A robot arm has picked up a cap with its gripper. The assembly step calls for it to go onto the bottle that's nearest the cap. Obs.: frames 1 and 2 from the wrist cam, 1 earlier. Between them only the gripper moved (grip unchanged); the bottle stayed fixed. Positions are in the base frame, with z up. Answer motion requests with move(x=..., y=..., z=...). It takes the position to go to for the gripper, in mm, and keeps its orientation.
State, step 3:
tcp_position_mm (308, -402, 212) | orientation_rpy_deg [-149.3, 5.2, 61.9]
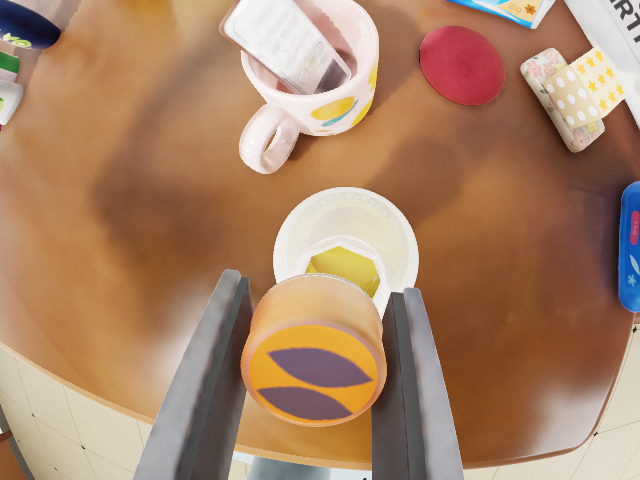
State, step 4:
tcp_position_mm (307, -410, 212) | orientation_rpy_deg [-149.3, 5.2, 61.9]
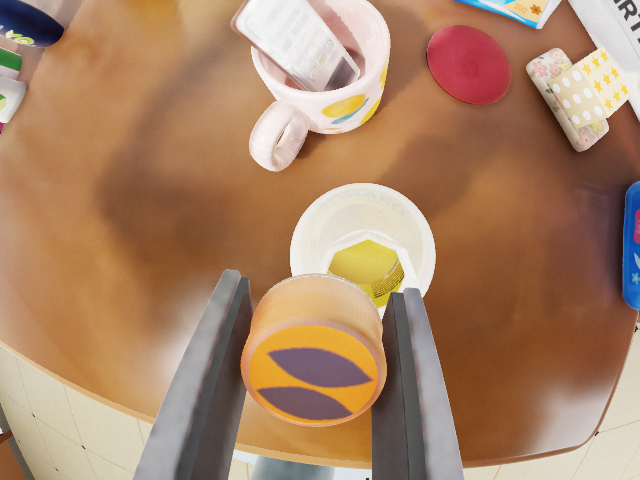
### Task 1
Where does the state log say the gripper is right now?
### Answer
(307, -410, 212)

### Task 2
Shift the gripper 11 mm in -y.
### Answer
move(x=307, y=-421, z=212)
